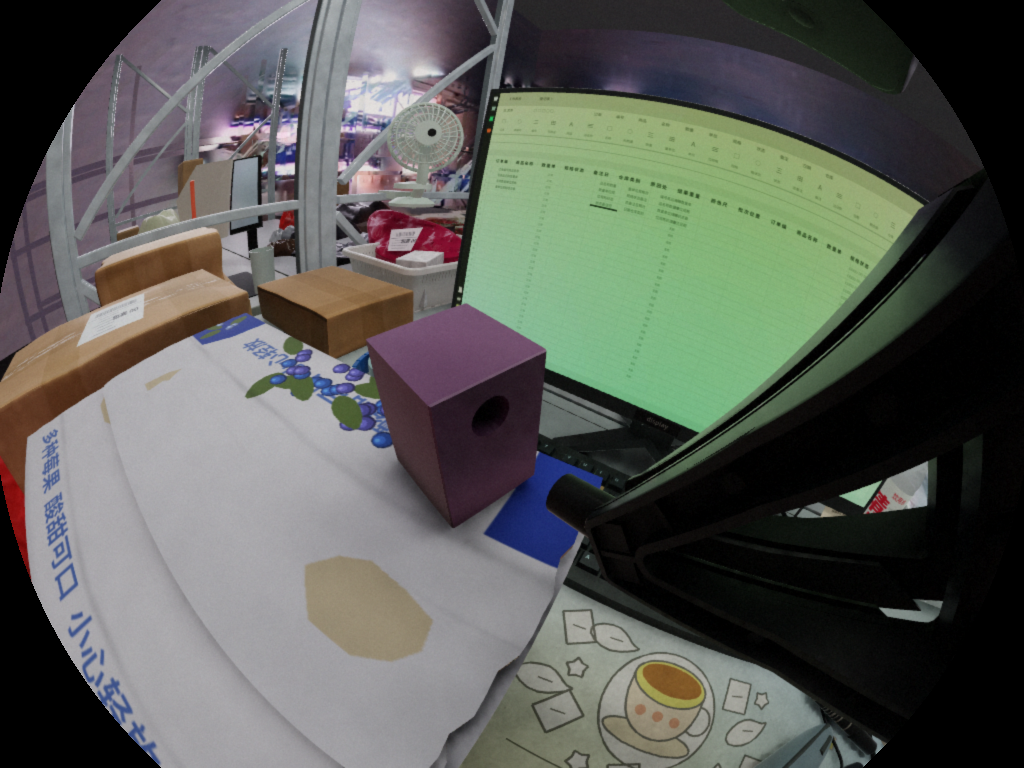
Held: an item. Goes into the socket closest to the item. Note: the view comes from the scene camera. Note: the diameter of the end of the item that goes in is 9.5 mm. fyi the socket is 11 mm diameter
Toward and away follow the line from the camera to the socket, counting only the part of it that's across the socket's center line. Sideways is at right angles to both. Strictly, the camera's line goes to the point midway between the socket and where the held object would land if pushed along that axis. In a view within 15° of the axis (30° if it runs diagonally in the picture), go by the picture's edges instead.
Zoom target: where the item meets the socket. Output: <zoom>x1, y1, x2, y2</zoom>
<zoom>360, 280, 680, 600</zoom>
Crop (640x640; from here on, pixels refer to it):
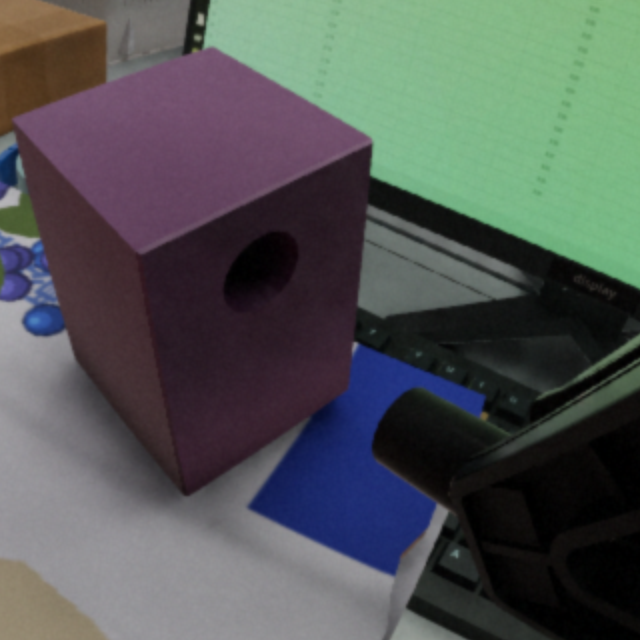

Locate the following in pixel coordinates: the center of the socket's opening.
(262, 273)

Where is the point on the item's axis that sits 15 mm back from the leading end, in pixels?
(521, 497)

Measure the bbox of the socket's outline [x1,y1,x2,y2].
[223, 231, 298, 312]

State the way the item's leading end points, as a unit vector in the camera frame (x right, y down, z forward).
[-0.67, -0.29, 0.68]

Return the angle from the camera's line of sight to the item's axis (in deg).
62°

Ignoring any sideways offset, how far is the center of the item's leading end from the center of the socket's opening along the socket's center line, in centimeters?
2.4 cm

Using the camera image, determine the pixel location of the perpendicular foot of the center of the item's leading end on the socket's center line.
(411, 397)

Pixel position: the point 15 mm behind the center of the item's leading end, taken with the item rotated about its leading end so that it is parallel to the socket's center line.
(512, 517)

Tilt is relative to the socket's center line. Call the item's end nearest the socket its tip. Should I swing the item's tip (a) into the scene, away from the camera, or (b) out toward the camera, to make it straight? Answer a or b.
b

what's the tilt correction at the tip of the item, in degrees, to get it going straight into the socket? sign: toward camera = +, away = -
+9°

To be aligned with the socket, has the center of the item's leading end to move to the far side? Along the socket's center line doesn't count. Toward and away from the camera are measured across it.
no

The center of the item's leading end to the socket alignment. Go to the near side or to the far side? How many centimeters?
near side, 0.3 cm
